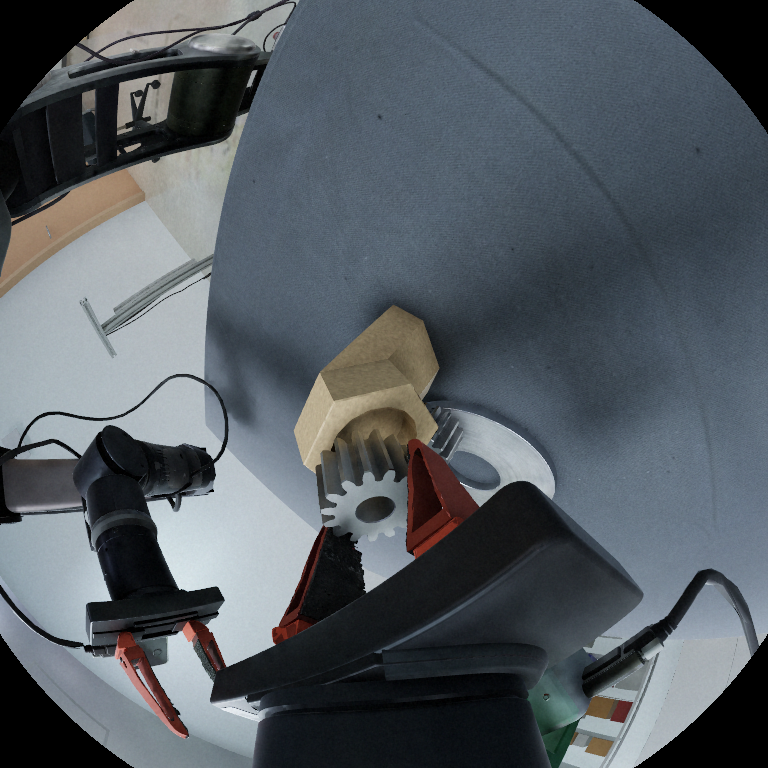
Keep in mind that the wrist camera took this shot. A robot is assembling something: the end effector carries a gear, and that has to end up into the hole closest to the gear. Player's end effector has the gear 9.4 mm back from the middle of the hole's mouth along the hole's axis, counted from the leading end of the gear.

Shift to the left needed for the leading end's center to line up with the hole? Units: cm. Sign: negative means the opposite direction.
-0.96
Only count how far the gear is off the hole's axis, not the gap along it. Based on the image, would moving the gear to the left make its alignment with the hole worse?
Yes
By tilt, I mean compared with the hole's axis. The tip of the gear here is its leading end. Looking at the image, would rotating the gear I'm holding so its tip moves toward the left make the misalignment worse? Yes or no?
No
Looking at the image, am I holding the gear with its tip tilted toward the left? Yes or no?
No
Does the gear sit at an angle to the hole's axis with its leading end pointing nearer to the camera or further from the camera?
further
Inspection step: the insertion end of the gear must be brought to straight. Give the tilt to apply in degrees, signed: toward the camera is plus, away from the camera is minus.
7°
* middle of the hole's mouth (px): (375, 446)
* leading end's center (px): (363, 467)
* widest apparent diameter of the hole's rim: 91 px
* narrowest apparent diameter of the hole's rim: 63 px
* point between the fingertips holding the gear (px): (371, 479)
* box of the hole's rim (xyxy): [330, 407, 416, 479]
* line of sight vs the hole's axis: 47°
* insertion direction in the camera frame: [-0.39, -0.48, 0.79]
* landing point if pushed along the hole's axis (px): (356, 454)
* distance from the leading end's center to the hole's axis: 0.97 cm
